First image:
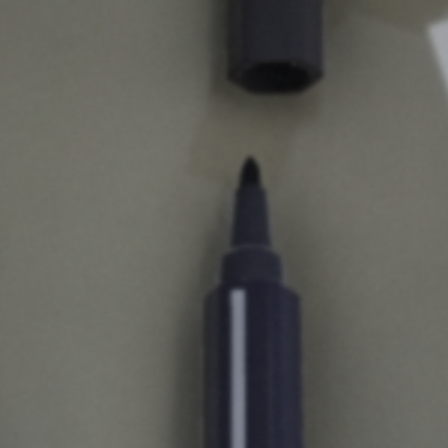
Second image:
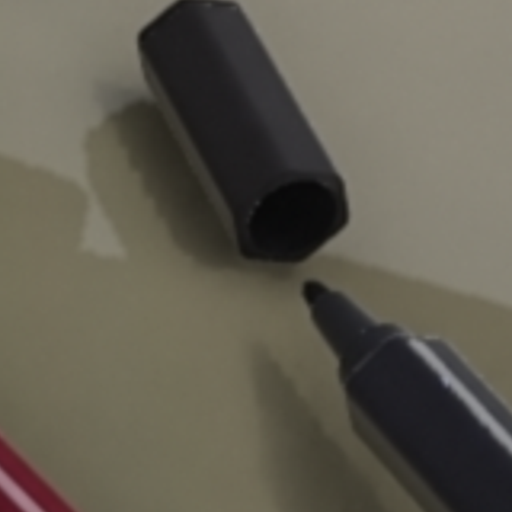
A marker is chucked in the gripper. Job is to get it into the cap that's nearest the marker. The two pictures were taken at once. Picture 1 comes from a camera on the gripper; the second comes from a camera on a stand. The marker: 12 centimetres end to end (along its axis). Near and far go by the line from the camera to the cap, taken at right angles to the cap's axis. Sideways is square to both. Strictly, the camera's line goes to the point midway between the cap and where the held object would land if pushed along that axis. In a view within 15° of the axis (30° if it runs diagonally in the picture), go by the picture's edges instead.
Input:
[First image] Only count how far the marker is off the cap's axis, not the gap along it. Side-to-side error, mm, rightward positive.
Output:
-2.9 mm
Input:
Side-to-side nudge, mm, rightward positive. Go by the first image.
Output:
2.9 mm
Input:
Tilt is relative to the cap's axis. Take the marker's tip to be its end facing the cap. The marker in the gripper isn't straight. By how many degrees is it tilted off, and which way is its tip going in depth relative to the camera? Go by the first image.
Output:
10°, tip away from the camera
